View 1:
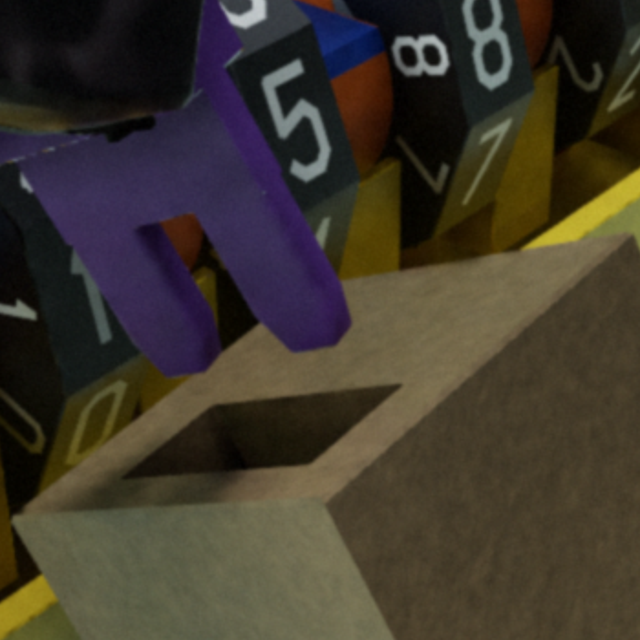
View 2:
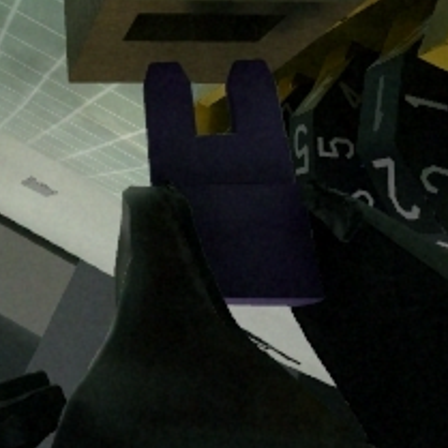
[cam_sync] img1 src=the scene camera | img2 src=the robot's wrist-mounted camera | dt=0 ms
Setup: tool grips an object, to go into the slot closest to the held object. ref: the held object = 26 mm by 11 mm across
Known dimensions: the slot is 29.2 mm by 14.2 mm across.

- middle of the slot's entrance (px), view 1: (257, 432)
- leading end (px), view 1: (258, 355)
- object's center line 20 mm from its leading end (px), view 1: (152, 177)
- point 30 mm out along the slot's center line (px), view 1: (106, 145)
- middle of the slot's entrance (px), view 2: (201, 28)
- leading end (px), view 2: (205, 62)
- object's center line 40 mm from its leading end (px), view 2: (231, 261)
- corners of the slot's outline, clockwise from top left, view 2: (138, 13), (288, 14), (257, 42), (121, 41)
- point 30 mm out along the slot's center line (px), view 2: (220, 176)
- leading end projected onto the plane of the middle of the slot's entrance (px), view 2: (202, 39)
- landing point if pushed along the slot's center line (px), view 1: (282, 402)

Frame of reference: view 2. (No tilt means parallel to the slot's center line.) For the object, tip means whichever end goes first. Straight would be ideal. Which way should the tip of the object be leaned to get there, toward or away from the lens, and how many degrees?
Toward the lens, 6°

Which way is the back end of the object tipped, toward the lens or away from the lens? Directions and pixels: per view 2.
Toward the lens

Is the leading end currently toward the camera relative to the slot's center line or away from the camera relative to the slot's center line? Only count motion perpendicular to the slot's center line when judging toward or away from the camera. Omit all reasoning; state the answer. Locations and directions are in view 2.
away

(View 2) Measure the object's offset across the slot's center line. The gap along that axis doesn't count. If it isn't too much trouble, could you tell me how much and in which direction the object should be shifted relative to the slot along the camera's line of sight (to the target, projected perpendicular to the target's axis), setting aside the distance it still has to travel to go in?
6 mm toward the camera

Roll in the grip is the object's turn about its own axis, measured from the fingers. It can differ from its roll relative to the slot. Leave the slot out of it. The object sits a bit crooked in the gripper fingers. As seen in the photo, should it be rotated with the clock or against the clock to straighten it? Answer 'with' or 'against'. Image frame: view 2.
with

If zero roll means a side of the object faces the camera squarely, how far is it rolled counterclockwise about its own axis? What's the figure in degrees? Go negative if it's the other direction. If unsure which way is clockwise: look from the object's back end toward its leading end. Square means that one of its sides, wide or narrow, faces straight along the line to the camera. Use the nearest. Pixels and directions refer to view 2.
-12

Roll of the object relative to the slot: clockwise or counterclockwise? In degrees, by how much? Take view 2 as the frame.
counterclockwise, 9°

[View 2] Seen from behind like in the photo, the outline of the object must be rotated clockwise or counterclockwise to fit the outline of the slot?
clockwise
